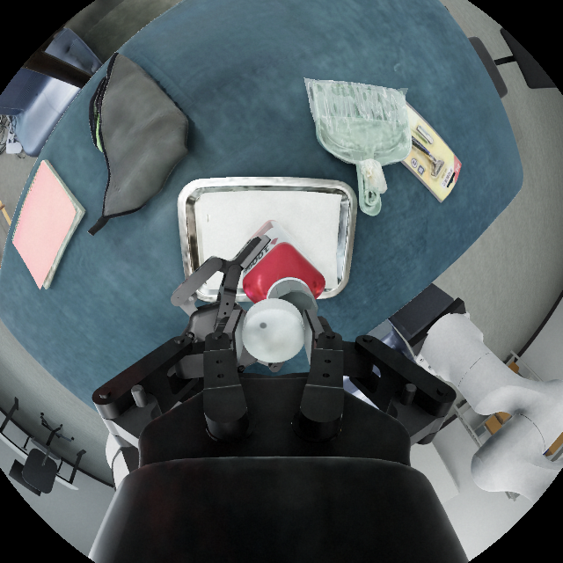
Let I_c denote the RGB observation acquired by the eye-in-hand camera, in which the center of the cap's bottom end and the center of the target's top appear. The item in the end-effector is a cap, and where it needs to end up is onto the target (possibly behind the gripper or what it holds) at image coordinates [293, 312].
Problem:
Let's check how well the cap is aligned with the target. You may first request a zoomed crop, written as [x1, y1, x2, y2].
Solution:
[210, 230, 350, 370]
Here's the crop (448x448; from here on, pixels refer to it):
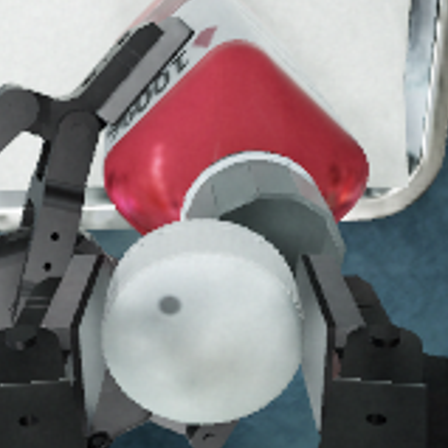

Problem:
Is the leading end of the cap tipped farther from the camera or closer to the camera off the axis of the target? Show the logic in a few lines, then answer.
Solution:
If it were straight, the cap would be seen about 36° from end-on
It's seen about 29° from end-on
Its tail end leans 36 - 29 = 7° closer to the camera, so its leading end points farther from the camera
So: Farther

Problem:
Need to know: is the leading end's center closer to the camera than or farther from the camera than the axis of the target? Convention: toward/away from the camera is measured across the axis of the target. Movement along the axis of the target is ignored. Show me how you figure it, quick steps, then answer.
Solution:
Leading end at [202, 303], target at [267, 263]
Gap along the axis ≈ 3.9 mm
Pushed straight on, it lands at [200, 293]
Its miss has a component of 15.5 px farther from the camera
Scale that way ≈ 3.74 px/mm
Offset = 15.5 / 3.74 = 4.1 mm
So: Farther
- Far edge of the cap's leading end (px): [221, 379]
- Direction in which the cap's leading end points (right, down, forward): [-0.05, -0.31, 0.95]
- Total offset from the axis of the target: 16.2 mm
